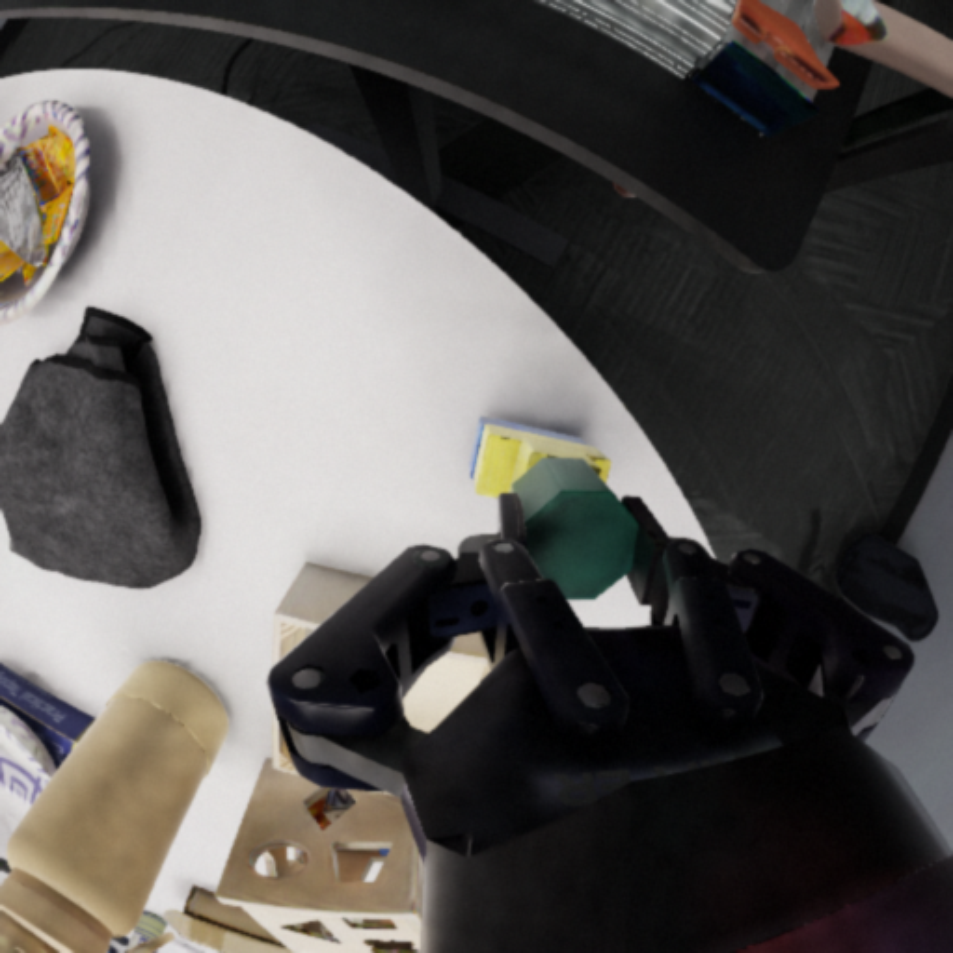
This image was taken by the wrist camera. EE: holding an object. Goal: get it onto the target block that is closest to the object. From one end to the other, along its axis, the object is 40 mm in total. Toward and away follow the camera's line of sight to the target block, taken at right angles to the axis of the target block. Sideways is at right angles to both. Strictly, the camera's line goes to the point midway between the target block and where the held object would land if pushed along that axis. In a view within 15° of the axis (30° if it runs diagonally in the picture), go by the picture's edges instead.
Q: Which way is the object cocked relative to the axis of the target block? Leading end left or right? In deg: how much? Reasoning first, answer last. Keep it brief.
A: Leading end at [558, 504]
30 mm back along its center line: [573, 535]
If it were straight, that would be at [575, 535]
The difference has a component of 2.1 px left
At about 3.07 px/mm, that's 2.1 / 3.07 = 0.7 mm
Its rear end leans asin(0.7 / 30) = 1° that way, so its leading end points right
So: right, 1°

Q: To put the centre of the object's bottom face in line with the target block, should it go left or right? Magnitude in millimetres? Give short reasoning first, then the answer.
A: Leading end at [558, 504], target block at [557, 494]
Gap along the axis ≈ 11.0 mm
Pushed straight on, it lands at [552, 495]
Its miss has a component of 4.6 px left
Scale that way ≈ 2.48 px/mm
Offset = 4.6 / 2.48 = 1.9 mm
So: right, 1.9 mm
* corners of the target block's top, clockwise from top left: [531, 450], [603, 467], [581, 535], [511, 521]
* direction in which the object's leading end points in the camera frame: [-0.01, -0.28, 0.96]
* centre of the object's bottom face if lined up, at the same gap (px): [563, 503]
